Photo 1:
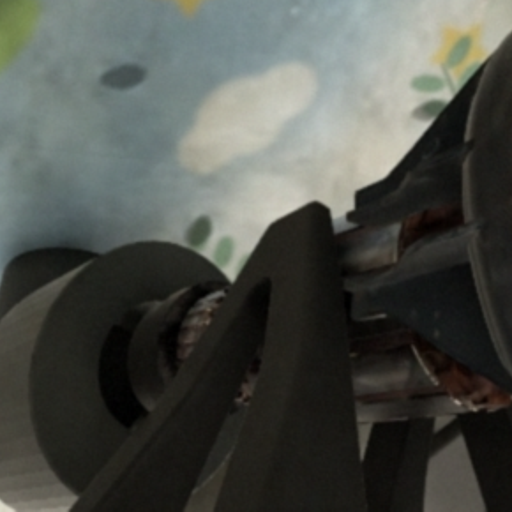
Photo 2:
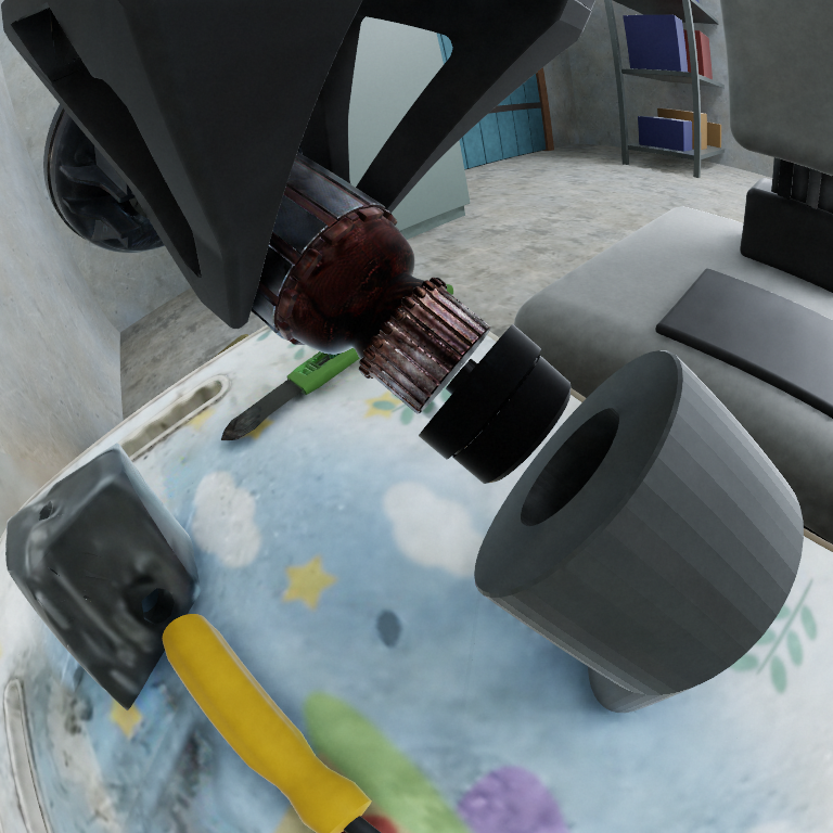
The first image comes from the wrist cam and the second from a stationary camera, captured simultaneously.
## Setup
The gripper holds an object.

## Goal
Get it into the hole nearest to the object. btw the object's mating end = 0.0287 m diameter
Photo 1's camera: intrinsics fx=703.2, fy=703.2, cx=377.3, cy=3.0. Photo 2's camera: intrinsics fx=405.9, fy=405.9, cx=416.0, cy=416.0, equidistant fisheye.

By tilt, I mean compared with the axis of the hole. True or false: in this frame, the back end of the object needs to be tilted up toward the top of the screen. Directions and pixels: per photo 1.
True
